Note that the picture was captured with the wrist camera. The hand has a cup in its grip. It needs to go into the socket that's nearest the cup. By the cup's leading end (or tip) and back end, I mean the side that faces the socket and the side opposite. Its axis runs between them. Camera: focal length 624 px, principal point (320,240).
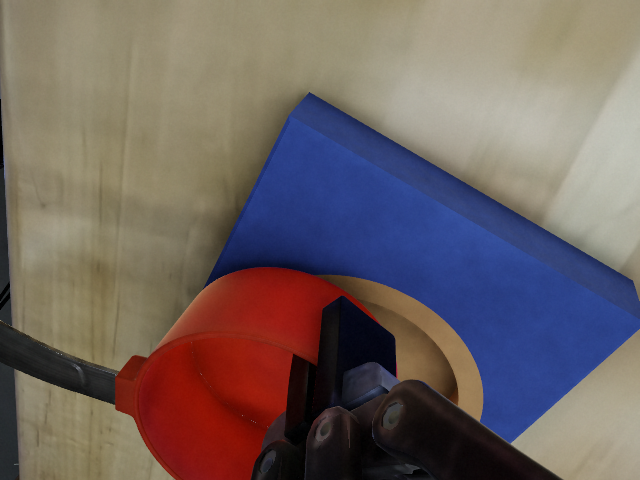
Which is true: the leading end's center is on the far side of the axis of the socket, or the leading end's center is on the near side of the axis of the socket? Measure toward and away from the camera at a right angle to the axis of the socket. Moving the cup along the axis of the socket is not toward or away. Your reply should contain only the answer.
near side
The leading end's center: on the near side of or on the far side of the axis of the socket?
near side
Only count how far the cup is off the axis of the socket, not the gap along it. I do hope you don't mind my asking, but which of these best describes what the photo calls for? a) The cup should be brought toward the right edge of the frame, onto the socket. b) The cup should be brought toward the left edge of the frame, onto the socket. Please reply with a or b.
a
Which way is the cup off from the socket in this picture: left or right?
left
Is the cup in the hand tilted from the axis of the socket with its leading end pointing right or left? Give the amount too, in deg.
left, 0.7°
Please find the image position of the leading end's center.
(289,356)
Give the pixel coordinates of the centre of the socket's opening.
(346,387)
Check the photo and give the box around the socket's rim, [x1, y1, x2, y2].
[242, 296, 458, 464]
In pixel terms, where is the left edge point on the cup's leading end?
(189,317)
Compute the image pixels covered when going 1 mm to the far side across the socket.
2.2
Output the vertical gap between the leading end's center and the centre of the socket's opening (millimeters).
3 mm
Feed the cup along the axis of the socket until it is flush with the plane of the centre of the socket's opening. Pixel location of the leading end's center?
(292,349)
